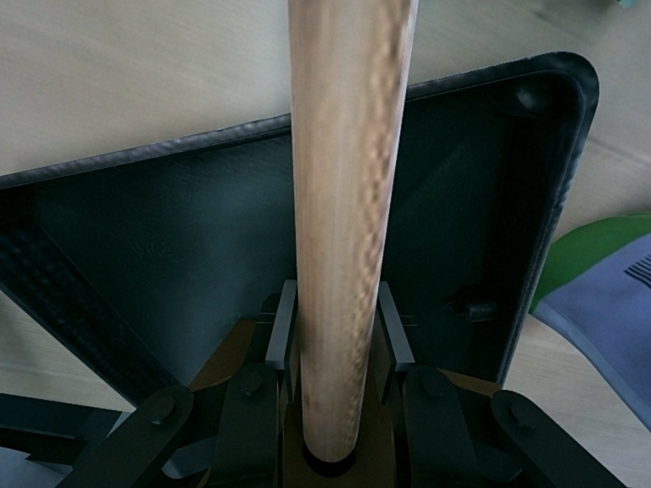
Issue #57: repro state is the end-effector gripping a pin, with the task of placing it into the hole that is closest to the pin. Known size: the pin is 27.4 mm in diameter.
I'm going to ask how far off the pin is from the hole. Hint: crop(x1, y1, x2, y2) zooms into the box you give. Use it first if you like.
crop(160, 208, 440, 488)
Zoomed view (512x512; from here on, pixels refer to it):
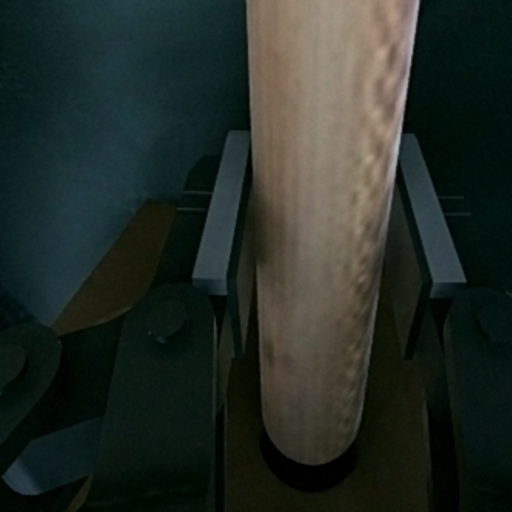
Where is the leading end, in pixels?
[311, 406]
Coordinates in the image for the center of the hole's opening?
[310, 420]
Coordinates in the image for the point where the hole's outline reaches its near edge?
[303, 491]
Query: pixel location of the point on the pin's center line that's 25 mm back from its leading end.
[314, 350]
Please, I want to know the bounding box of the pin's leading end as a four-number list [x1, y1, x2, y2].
[261, 355, 361, 467]
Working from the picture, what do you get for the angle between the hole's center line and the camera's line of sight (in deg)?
21
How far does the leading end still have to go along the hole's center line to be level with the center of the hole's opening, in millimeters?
1 mm
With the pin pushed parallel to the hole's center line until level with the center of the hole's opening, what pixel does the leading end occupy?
[311, 408]
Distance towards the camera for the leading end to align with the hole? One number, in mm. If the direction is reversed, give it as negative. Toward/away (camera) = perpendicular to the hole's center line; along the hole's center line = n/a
3
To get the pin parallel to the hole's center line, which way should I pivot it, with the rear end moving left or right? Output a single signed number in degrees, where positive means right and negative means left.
1
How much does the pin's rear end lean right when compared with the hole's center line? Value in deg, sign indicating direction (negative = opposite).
-1
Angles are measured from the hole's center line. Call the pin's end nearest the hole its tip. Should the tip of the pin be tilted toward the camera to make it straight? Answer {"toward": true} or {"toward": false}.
{"toward": false}
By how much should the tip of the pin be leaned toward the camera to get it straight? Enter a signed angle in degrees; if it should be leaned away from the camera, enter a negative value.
-5°
